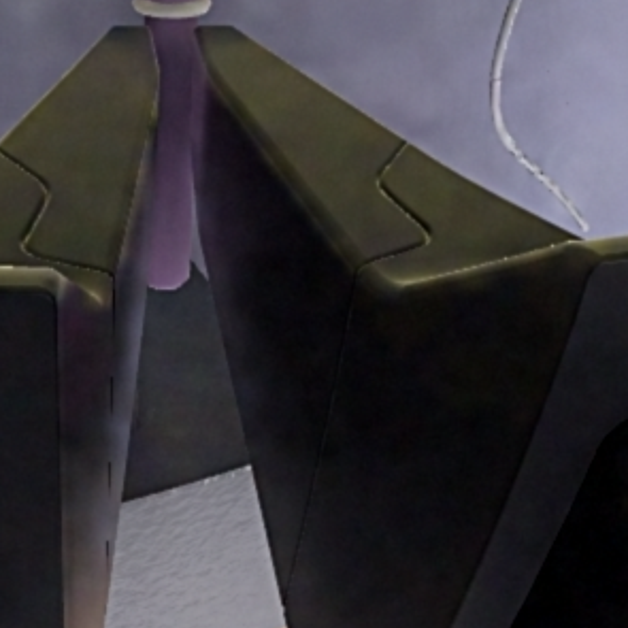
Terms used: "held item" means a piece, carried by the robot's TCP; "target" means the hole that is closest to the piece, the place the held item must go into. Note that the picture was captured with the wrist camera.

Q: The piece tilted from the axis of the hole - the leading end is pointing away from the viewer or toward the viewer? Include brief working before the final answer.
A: If it were straight, the piece would be seen about 53° from end-on
It's seen about 61° from end-on
Its back end leans 61 - 53 = 8° away from the viewer, so its leading end points toward the viewer
Answer: toward
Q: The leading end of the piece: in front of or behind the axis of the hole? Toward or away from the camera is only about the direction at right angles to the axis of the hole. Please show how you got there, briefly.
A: Leading end at (163, 280), hole at (118, 408)
Gap along the axis ≈ 17.8 mm
Pushed straight in, it lands at (157, 396)
Its miss has a component of 13.9 px away from the viewer
Scale that way ≈ 5.63 px/mm
Offset = 13.9 / 5.63 = 2.5 mm
Answer: behind
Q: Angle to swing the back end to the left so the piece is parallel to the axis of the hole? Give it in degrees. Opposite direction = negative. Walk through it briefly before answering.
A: Leading end at (163, 280)
30 mm back along its center line: (171, 21)
If it were straight, that would be at (175, 35)
The difference has a component of 4.5 px to the left
At about 10.03 px/mm, that's 4.5 / 10.03 = 0.4 mm
Its back end leans asin(0.4 / 30) = 1° that way, so its leading end points to the right
Answer: -1
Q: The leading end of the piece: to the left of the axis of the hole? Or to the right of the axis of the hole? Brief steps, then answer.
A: Leading end at (163, 280), hole at (118, 408)
Gap along the axis ≈ 17.8 mm
Pushed straight in, it lands at (157, 396)
Its miss has a component of 38.1 px to the right
Scale that way ≈ 8.49 px/mm
Offset = 38.1 / 8.49 = 4.5 mm
Answer: right
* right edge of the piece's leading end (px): (189, 281)
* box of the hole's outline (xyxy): [82, 385, 154, 433]
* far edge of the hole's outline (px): (120, 384)
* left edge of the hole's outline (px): (81, 406)
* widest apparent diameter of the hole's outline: 73 px
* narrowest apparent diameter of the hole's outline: 48 px
